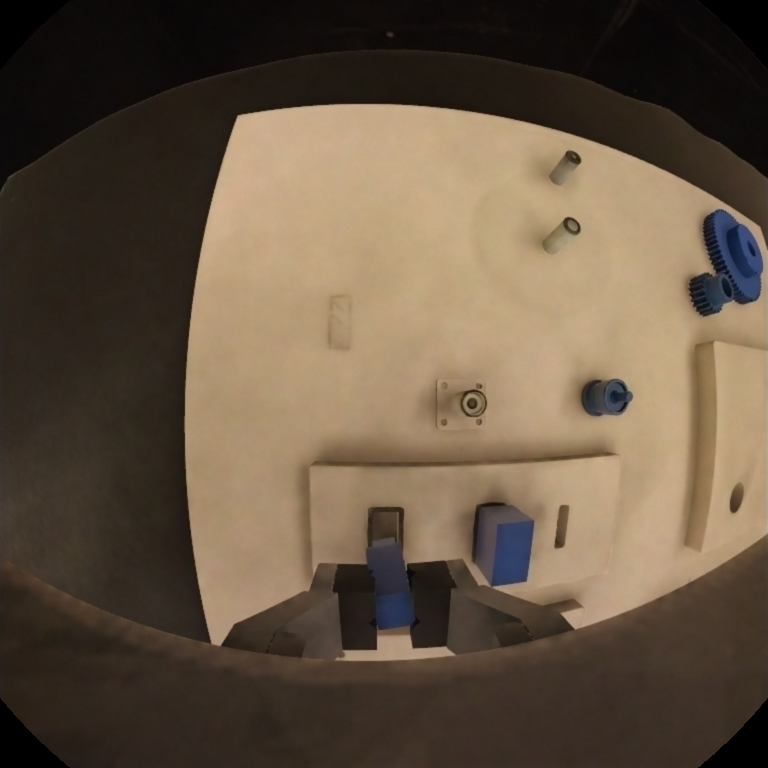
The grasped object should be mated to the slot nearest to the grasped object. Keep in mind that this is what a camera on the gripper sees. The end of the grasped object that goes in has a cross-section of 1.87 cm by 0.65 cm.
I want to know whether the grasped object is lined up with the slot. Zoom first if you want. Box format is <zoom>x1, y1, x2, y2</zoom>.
<zoom>310, 450, 510, 650</zoom>
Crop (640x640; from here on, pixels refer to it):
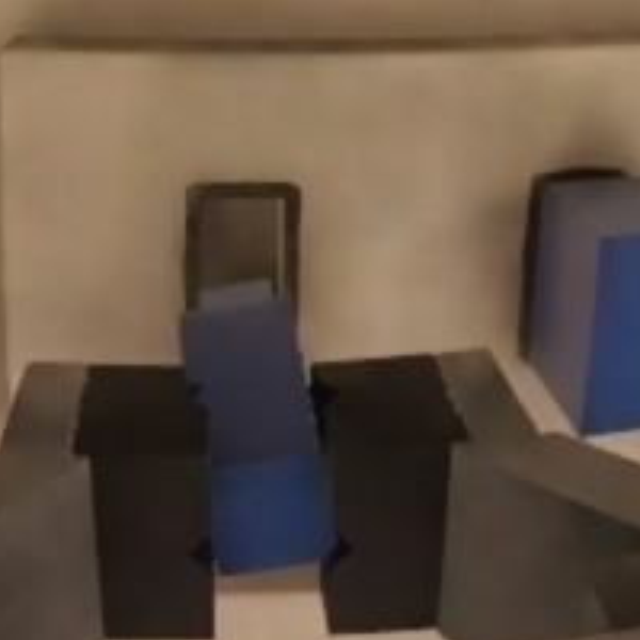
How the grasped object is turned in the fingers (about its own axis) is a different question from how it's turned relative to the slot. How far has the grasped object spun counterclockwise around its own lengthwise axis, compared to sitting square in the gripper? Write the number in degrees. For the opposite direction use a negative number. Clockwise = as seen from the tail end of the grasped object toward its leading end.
+10
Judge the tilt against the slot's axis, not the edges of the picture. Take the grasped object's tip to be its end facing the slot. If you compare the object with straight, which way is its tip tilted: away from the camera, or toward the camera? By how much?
Away from the camera, 2 degrees
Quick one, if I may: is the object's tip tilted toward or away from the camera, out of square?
Away
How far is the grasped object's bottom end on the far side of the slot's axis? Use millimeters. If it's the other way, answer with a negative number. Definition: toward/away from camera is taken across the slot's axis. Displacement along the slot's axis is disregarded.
+3.8
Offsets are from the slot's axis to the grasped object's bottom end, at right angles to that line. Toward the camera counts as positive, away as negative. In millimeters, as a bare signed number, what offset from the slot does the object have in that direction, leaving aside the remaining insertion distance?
-3.8
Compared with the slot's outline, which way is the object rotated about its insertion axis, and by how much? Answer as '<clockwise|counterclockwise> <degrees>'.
counterclockwise 11
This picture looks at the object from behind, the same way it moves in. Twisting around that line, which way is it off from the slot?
Counterclockwise.
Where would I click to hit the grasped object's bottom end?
[252, 371]
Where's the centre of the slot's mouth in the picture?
[241, 289]
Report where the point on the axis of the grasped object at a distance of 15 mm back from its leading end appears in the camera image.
[260, 444]
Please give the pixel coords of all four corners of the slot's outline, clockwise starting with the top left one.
[199, 197], [285, 197], [282, 375], [199, 376]
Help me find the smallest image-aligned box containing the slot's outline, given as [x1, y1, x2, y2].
[199, 197, 285, 376]
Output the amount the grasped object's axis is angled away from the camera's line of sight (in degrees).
25°
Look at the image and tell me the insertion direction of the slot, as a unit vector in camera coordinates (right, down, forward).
[-0.03, 0.07, 1.00]
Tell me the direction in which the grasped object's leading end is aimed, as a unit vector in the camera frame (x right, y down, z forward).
[-0.03, 0.10, 0.99]
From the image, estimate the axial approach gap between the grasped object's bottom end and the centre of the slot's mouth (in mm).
11.7 mm
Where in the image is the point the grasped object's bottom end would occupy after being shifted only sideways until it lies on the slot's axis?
[246, 336]
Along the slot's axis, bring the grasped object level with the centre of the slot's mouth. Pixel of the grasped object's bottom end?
[247, 322]
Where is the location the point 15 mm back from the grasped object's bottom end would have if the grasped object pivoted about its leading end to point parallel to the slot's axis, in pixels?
[260, 449]
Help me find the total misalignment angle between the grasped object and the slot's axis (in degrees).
2°
